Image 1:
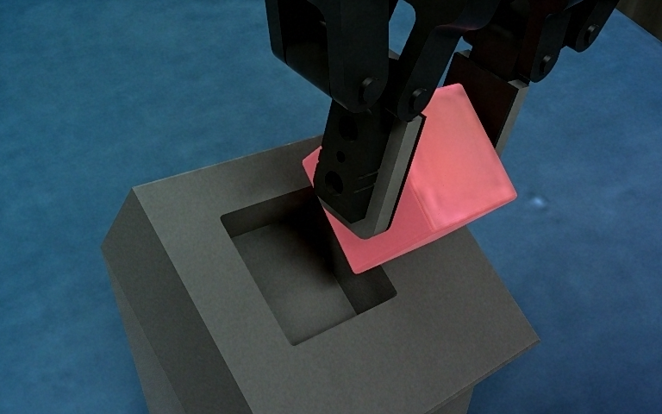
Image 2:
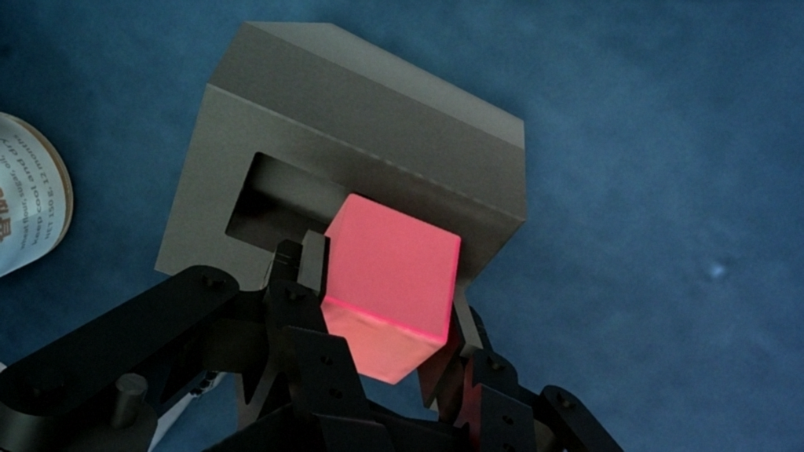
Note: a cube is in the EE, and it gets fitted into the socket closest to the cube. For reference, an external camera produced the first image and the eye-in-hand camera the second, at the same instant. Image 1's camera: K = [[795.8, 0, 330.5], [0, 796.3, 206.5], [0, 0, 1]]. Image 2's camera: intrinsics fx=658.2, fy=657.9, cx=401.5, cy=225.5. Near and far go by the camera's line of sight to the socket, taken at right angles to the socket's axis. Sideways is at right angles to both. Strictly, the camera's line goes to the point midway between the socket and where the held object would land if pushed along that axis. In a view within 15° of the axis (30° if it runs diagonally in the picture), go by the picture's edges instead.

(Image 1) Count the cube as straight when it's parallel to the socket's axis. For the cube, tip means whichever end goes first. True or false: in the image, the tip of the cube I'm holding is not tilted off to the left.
False
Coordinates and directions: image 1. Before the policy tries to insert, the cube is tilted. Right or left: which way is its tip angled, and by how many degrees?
Left, 9 degrees
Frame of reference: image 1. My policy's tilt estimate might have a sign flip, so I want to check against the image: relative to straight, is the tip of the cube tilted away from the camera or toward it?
The tip is tilted away from the camera.
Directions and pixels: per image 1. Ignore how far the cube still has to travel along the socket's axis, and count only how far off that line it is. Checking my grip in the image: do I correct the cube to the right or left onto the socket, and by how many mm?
Left, 1 mm
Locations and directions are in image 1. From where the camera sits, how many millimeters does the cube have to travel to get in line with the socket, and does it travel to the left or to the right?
1 mm, to the left
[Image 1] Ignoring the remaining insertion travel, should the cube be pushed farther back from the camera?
No.
